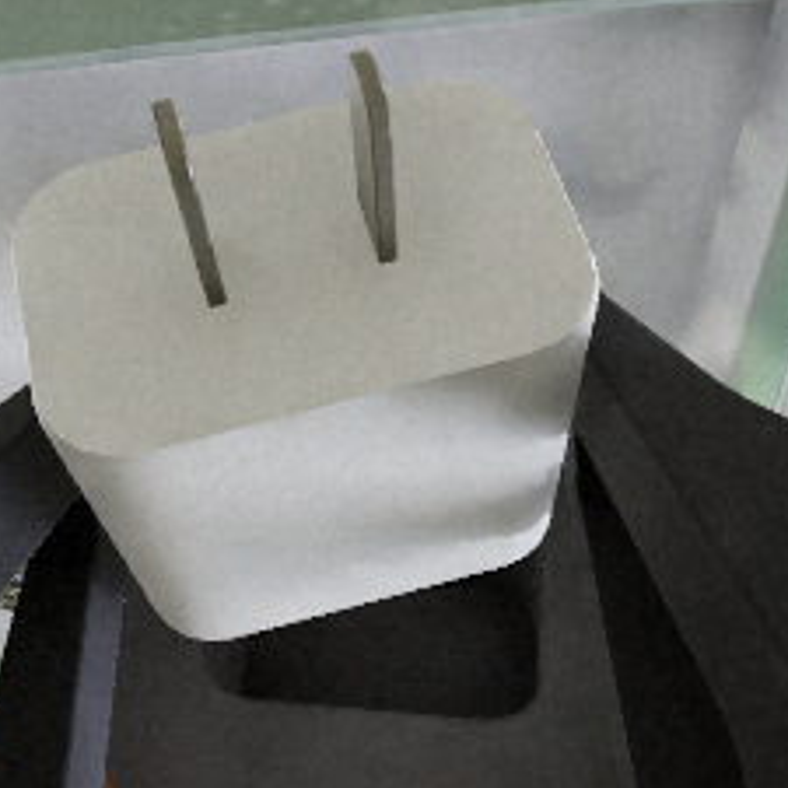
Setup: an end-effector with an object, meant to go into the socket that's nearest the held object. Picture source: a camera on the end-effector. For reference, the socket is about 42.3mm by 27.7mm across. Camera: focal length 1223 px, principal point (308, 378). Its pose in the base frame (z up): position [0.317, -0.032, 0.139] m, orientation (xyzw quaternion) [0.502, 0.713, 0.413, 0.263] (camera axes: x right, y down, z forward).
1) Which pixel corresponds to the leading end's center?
(334, 486)
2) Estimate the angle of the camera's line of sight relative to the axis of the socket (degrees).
21.2 deg
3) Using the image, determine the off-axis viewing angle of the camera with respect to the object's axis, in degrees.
24.2 deg
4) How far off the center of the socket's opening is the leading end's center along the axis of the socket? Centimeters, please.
2.96 cm
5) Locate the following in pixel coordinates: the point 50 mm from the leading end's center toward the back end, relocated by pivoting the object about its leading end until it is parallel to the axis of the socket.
(264, 164)
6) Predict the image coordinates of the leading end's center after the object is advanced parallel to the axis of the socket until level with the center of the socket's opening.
(357, 591)
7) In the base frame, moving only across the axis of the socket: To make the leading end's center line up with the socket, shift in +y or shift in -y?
+y
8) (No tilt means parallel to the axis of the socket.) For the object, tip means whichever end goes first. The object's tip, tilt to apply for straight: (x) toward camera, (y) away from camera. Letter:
x
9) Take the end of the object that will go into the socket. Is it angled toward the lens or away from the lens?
Away from the lens
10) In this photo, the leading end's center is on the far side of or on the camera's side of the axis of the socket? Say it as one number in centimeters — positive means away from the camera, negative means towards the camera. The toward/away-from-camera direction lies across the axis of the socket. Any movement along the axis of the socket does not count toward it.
0.11
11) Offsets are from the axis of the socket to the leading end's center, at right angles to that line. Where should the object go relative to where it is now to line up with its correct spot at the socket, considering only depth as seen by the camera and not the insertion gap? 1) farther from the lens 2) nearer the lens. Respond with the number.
2
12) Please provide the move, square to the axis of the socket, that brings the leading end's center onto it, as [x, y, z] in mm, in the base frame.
[-0.9, 1.7, 0.9]
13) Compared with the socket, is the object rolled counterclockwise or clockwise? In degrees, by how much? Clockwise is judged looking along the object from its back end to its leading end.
counterclockwise, 20.6 deg
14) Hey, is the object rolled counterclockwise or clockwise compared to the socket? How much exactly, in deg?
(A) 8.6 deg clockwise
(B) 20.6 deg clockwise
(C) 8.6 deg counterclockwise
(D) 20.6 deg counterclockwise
D
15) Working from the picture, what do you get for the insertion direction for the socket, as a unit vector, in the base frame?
[0.89, 0.46, 0.00]
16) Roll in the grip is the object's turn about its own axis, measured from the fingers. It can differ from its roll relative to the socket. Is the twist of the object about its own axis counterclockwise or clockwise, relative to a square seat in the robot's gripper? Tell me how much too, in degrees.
counterclockwise, 12.6 deg
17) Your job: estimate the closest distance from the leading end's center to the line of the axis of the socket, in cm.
0.22 cm
